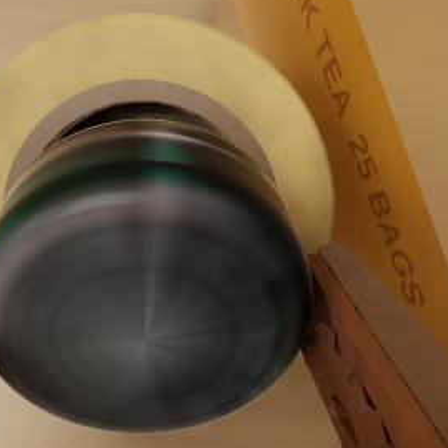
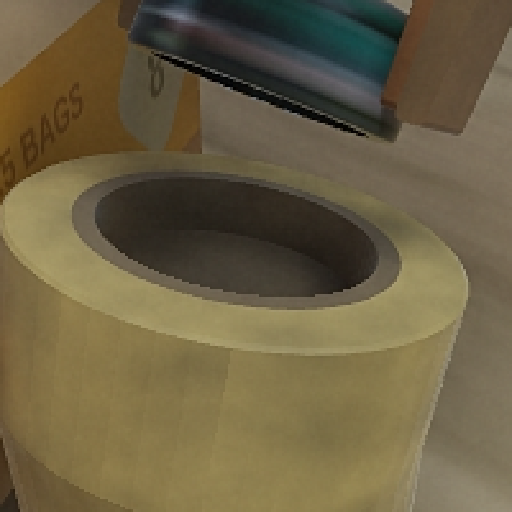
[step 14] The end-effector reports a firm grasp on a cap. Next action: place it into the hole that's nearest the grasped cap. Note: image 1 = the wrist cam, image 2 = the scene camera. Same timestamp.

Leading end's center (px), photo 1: x=146, y=258
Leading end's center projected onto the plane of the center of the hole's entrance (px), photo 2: x=236, y=227
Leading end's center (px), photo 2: x=259, y=95
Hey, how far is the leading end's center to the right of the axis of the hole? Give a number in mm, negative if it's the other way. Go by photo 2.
-0.2
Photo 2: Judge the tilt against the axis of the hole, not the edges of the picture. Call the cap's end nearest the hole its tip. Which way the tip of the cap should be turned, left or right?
It should be turned to the right.
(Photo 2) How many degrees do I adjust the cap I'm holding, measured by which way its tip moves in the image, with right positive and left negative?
11.0°
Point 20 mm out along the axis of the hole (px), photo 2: x=260, y=103
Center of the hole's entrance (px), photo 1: x=142, y=224
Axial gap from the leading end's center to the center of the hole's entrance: 21.0 mm
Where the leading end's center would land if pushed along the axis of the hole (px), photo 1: x=146, y=227
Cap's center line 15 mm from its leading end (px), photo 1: x=146, y=332
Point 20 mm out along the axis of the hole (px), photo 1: x=141, y=253
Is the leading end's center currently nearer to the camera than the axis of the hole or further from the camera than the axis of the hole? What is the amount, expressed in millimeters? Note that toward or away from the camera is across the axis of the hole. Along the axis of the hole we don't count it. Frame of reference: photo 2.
Further, 0.8 mm
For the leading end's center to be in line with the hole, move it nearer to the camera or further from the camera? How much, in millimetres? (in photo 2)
Nearer, 0.8 mm
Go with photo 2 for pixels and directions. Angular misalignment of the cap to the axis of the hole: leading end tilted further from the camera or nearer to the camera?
Nearer
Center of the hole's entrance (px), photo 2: x=237, y=229
